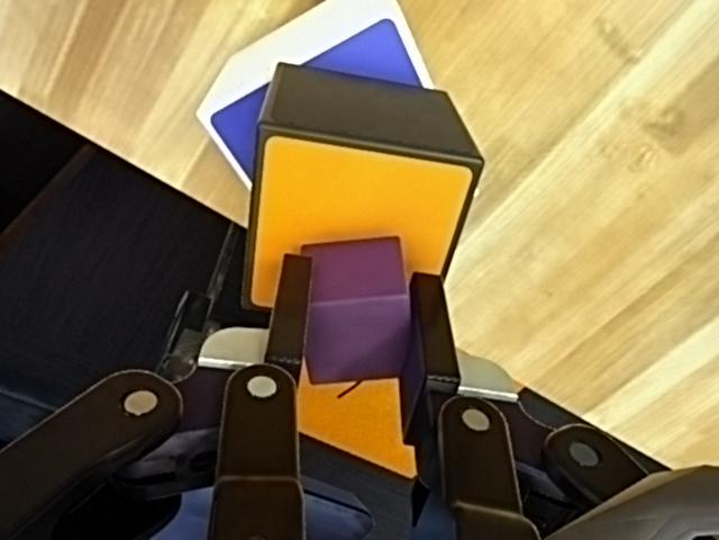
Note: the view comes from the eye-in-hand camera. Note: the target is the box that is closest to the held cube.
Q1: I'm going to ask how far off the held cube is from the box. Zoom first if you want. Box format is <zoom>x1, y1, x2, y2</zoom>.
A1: <zoom>190, 90, 600, 500</zoom>
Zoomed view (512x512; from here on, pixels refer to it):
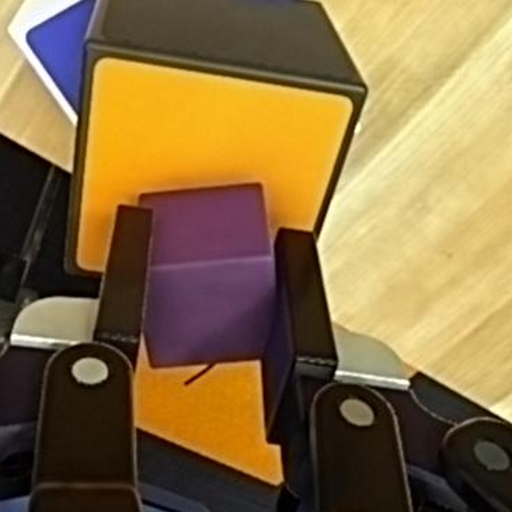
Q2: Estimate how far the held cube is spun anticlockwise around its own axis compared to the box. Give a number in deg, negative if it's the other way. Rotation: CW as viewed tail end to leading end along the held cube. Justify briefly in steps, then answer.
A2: Across its leading end, its midline runs from (147, 241) to (265, 230)
Matched to the box, that would run from (146, 227) to (264, 244)
So it's rolled about 16° anticlockwise
Final answer: 16
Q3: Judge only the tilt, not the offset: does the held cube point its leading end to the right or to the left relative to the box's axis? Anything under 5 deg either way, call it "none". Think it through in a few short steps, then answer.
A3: Leading end at (206, 236)
20 mm back along its center line: (207, 298)
If it were straight, that would be at (209, 298)
The difference has a component of 1.9 px to the left
At about 5.35 px/mm, that's 1.9 / 5.35 = 0.4 mm
Its tail end leans asin(0.4 / 20) = 1° that way, so its leading end points to the right
Final answer: none
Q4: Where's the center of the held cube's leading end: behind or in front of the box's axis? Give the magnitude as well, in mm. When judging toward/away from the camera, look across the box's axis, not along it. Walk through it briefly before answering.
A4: Leading end at (206, 236), box at (205, 189)
Gap along the axis ≈ 1.5 mm
Pushed straight on, it lands at (206, 232)
Its miss has a component of 42.4 px away from the viewer
Scale that way ≈ 4.01 px/mm
Offset = 42.4 / 4.01 = 10.6 mm
Final answer: behind, 10.6 mm
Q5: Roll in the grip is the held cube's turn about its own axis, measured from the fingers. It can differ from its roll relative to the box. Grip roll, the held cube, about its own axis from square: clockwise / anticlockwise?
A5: anticlockwise
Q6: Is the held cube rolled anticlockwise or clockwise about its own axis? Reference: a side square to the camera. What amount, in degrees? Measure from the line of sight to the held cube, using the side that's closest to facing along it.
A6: anticlockwise, 5 deg
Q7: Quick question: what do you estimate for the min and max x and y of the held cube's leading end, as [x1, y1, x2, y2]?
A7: [137, 179, 268, 287]
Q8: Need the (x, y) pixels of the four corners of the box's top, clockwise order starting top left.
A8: (82, 40), (372, 88), (299, 303), (63, 275)
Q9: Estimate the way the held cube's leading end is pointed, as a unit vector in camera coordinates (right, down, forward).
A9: [-0.02, -0.57, 0.82]
